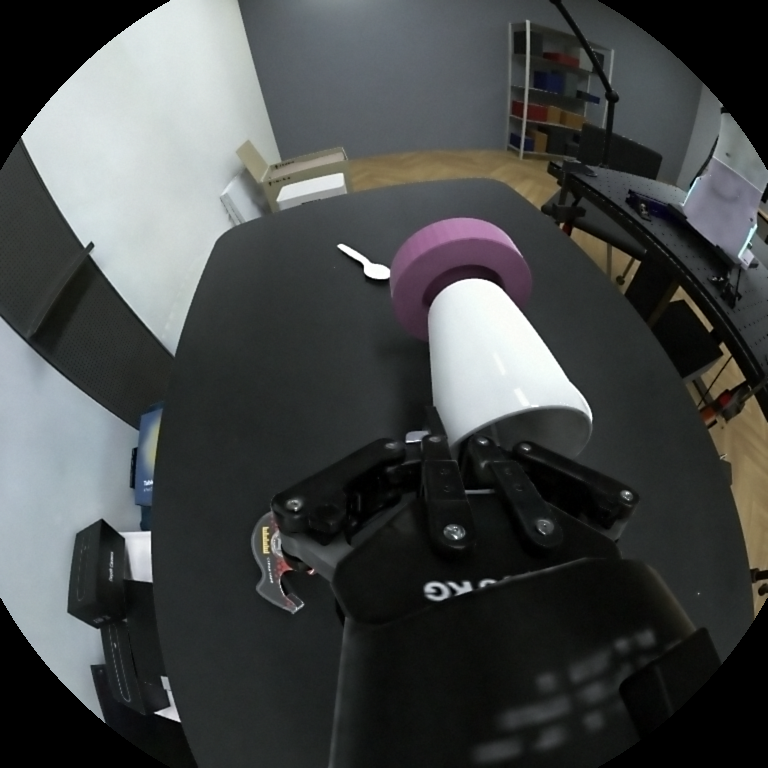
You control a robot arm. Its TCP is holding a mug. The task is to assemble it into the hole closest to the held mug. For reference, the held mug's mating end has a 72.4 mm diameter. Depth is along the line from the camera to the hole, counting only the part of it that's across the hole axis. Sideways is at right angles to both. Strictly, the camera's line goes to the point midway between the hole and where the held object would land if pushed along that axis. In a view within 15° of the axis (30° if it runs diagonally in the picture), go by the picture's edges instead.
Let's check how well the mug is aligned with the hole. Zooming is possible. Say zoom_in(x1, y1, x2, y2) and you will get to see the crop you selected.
zoom_in(240, 140, 620, 520)
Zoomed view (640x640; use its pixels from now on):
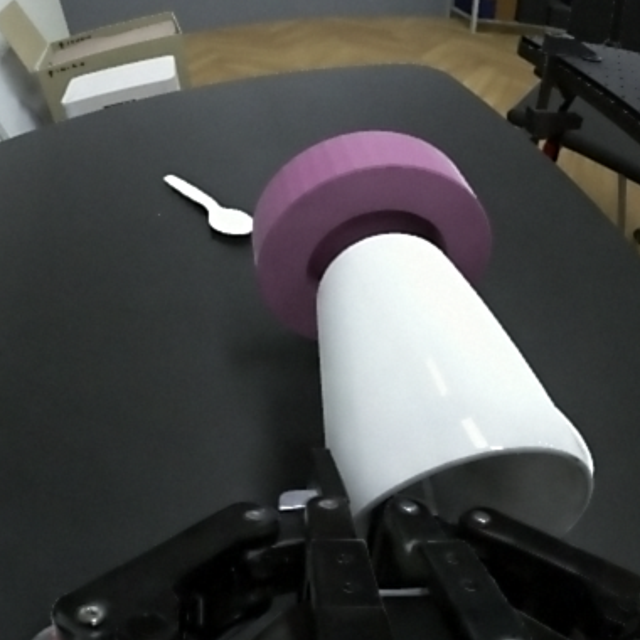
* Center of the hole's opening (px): (378, 269)
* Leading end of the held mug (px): (387, 296)
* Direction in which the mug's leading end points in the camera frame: [-0.01, -0.72, 0.69]
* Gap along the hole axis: 29.4 mm
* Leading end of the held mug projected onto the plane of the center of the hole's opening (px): (373, 256)
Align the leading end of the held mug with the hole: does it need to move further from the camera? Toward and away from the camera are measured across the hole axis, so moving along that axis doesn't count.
Yes
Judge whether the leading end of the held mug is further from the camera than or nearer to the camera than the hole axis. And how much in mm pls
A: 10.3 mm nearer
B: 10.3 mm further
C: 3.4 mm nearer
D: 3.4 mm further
A
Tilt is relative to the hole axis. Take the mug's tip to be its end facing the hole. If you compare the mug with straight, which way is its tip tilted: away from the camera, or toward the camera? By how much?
Away from the camera, 12 degrees
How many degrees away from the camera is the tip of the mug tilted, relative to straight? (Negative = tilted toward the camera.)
12°
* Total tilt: 12 degrees
